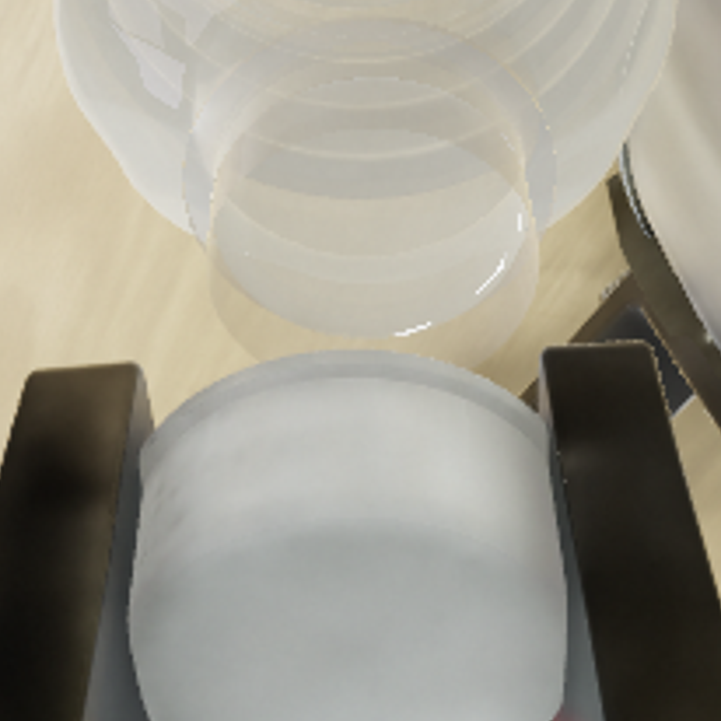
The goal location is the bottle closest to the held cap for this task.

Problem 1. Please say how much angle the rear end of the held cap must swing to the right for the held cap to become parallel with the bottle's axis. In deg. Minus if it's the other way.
0

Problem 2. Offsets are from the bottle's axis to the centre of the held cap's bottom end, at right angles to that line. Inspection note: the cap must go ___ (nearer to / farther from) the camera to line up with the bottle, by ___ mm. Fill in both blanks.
Nearer to, 4 mm
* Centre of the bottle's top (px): x=370, y=216
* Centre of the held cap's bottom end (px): x=352, y=517
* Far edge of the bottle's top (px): x=371, y=339
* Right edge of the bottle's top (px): x=530, y=213
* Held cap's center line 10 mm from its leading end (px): x=353, y=643
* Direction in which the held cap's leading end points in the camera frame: [-0.03, -0.60, 0.80]
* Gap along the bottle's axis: 2.8 cm
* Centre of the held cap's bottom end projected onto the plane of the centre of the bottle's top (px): x=350, y=260
